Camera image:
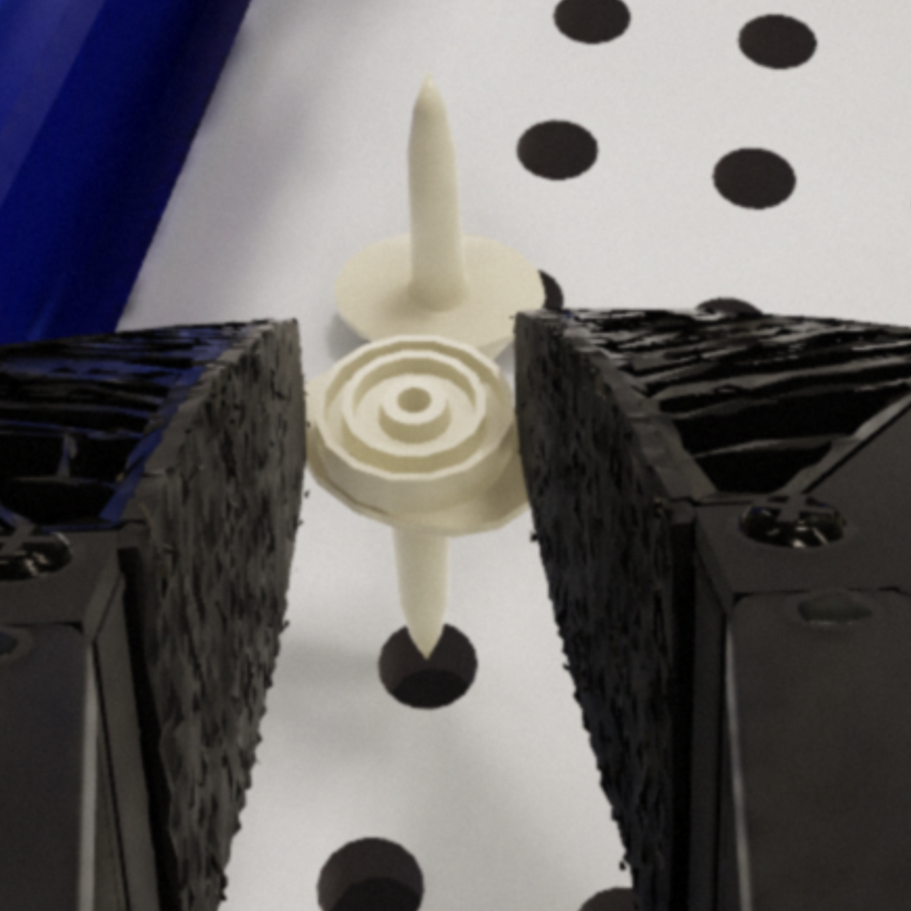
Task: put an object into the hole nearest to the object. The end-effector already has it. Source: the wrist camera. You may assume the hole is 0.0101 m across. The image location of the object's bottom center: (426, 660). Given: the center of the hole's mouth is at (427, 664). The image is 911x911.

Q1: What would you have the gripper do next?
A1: Swing the object's rear end 7° nearer to the camera, pivoting on its bottom. Then guide it straight in.
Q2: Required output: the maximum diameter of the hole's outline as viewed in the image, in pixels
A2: 99 px
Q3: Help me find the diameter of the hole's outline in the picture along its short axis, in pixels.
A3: 89 px
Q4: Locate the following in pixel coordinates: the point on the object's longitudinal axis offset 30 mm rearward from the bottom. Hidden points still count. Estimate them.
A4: (417, 467)
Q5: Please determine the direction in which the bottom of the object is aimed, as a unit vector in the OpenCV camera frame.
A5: [0.00, 0.62, 0.79]
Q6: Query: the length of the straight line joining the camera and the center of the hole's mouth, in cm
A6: 17.2 cm
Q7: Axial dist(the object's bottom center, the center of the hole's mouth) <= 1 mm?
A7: yes
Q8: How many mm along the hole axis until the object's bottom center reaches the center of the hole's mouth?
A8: 0.8 mm
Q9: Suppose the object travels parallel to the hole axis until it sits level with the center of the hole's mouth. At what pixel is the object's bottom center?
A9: (427, 663)
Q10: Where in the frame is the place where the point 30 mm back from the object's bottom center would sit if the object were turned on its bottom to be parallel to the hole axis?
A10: (412, 501)
